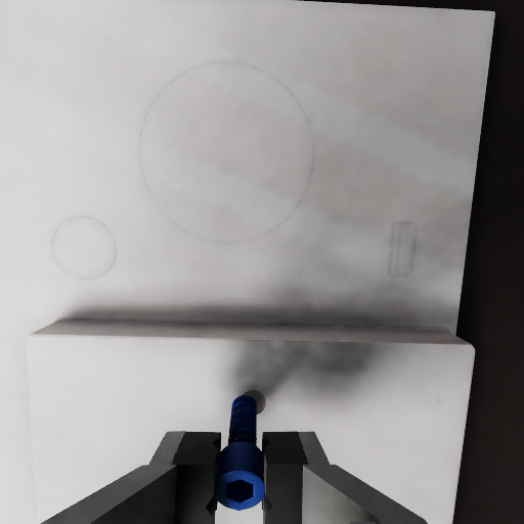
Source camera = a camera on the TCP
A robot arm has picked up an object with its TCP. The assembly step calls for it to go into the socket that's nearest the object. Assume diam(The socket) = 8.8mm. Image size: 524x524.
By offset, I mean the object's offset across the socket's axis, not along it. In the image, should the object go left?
No
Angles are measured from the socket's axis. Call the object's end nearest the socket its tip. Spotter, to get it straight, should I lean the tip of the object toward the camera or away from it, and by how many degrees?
Away from the camera, 7.4°
